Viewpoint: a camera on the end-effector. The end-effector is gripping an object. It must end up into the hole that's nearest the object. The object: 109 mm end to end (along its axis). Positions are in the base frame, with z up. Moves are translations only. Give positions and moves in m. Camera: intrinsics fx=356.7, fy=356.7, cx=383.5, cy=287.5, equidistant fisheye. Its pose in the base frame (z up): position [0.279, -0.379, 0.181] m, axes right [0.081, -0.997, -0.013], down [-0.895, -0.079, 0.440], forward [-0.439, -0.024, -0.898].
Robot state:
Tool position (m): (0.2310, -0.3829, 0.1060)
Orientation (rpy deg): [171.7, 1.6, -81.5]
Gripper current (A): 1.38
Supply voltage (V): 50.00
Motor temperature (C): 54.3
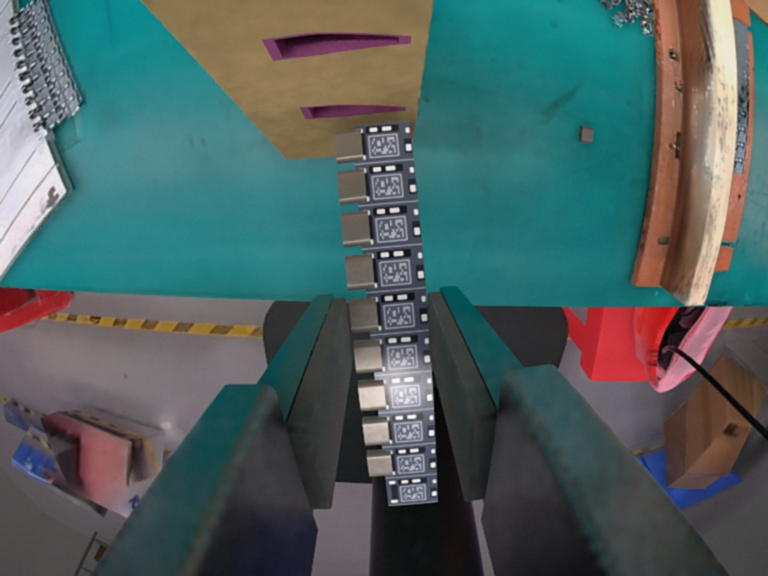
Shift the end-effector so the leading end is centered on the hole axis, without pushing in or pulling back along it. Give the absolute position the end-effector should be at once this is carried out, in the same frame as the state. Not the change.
(0.2304, -0.3780, 0.1058)
